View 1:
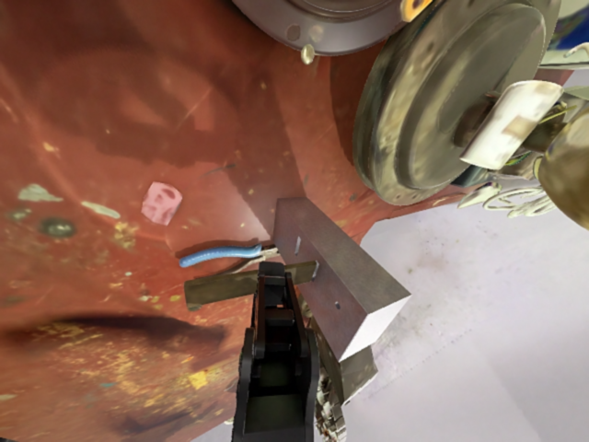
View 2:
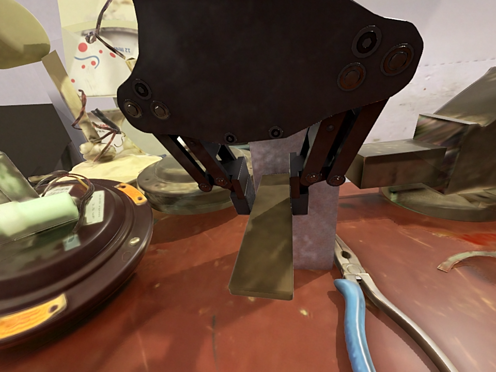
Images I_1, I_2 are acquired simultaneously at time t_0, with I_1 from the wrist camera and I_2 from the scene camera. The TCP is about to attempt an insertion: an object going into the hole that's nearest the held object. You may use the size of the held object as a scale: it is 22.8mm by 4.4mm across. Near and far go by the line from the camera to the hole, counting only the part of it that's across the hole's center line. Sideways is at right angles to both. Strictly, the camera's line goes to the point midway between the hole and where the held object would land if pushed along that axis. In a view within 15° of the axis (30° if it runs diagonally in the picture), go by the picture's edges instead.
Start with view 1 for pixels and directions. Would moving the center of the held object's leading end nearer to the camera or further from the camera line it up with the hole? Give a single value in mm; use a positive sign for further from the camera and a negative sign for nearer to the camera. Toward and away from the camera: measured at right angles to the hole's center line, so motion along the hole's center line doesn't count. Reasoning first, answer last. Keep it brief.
View 1: leading end at (313, 271), hole at (314, 271)
View 2: leading end at (276, 176), hole at (280, 176)
Let g be the gap along the axis, d the offset away from view 1's camera, and s the offset downward in view 1
s ≈ -0.4 mm
In view 1 it looks 1.1 mm out along the axis: 0.88 g + 0.48 d = 1.1
In view 2 it looks -3.1 mm across the axis (right is positive): 0.82 d + 0.58 s = -3.1
Solving: g = 3.2 mm, d = -3.5 mm
Answer: 3.5

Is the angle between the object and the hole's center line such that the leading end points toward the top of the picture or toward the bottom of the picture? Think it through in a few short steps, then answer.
Leading end at (313, 271)
50 mm back along its center line: (256, 281)
If it were straight, that would be at (256, 286)
The difference has a component of 4.5 px toward the top of the picture
At about 1.39 px/mm, that's 4.5 / 1.39 = 3.2 mm
Its back end leans asin(3.2 / 50) = 4° that way, so its leading end points toward the bottom of the picture
Answer: Down
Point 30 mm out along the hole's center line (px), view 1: (283, 279)
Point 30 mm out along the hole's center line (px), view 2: (281, 194)
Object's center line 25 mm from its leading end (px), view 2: (274, 191)
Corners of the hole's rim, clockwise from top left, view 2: (265, 174), (296, 171), (296, 178), (265, 180)
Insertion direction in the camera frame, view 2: [0.14, -0.43, 0.89]
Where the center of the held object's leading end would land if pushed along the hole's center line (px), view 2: (276, 174)
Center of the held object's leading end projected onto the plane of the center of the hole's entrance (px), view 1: (316, 270)
